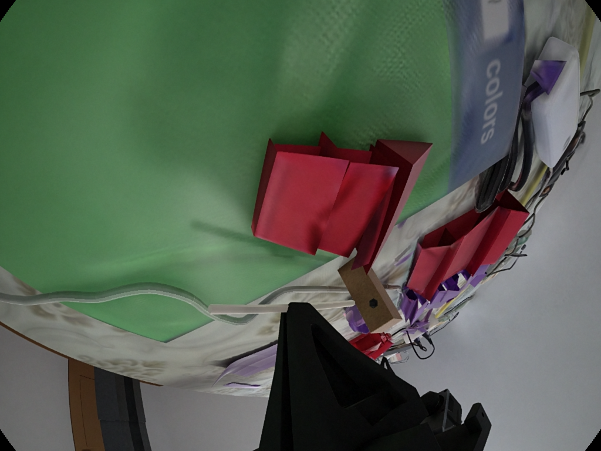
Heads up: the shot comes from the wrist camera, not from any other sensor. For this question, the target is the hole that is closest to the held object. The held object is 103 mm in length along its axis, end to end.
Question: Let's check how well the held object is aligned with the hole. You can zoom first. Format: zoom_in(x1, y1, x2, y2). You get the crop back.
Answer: zoom_in(320, 250, 420, 350)
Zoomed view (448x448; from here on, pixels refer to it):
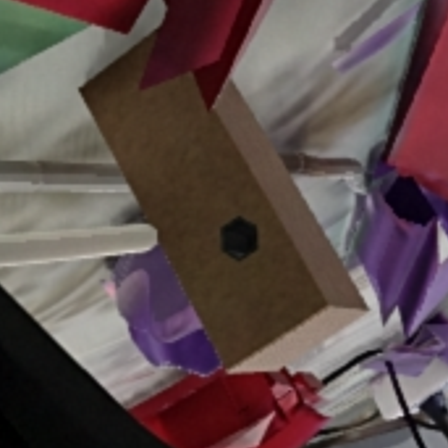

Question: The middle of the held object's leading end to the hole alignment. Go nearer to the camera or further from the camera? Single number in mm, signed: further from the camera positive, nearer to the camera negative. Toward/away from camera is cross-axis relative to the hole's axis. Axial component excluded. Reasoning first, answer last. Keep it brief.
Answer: Leading end at (148, 237), hole at (239, 238)
Gap along the axis ≈ 14.3 mm
Pushed straight in, it lands at (185, 245)
Its miss has a component of 50.9 px further from the camera
Scale that way ≈ 5.56 px/mm
Offset = 50.9 / 5.56 = 9.2 mm
Answer: -9.2

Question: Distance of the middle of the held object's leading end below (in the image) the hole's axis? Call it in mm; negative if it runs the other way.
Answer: 3.1

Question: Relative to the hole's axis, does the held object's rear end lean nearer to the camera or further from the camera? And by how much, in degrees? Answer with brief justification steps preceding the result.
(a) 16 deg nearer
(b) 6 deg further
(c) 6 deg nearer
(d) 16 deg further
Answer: Leading end at (148, 237)
30 mm back along its center line: (25, 248)
If it were straight, that would be at (52, 214)
The difference has a component of 18.5 px further from the camera
At about 6.4 px/mm, that's 18.5 / 6.4 = 2.9 mm
Its rear end leans asin(2.9 / 30) = 6° that way, so its leading end points nearer to the camera
Answer: b
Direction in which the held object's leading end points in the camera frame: [0.71, 0.19, 0.68]
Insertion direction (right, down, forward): [0.60, 0.35, 0.72]
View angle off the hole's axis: 21 deg
